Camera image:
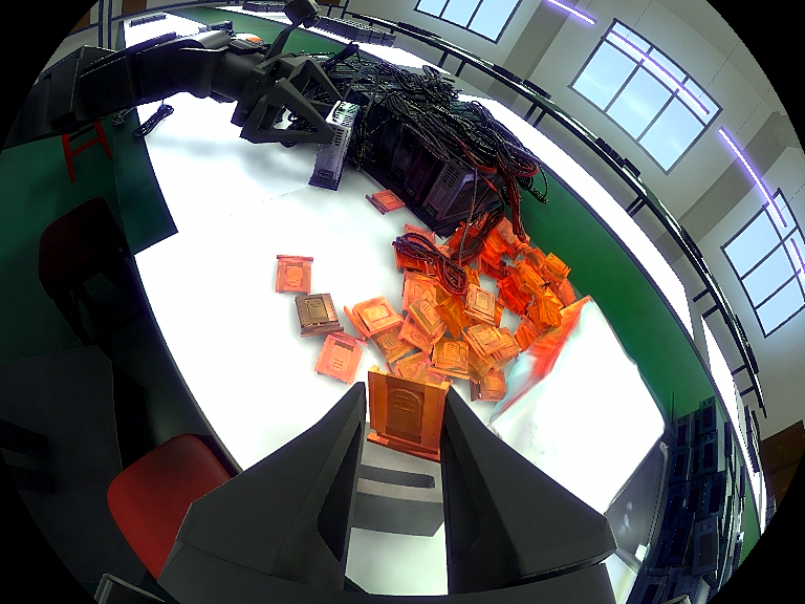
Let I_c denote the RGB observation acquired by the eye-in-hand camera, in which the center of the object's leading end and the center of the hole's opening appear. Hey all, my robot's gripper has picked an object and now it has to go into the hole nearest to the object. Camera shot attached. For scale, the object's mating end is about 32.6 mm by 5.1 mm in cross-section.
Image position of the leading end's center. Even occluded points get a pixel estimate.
(404, 449)

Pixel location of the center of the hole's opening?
(395, 477)

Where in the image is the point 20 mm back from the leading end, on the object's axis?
(406, 412)

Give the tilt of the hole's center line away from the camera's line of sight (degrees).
40.3

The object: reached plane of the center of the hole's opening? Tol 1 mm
No

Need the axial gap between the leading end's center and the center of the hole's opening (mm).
16.4

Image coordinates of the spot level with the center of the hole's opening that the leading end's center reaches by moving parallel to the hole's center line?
(395, 473)

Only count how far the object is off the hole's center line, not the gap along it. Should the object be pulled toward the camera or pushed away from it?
pulled

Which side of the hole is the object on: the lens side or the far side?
the far side

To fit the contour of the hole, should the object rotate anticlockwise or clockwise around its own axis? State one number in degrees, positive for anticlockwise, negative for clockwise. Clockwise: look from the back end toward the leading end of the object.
23.2

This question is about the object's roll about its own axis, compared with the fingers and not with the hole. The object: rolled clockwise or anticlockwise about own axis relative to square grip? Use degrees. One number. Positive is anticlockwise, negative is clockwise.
-21.7

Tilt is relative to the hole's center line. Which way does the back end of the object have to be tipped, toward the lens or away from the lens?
Away from the lens

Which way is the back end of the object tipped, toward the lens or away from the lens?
Toward the lens

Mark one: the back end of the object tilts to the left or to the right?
left

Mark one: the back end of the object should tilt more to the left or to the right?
right

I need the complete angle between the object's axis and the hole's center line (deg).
12.9
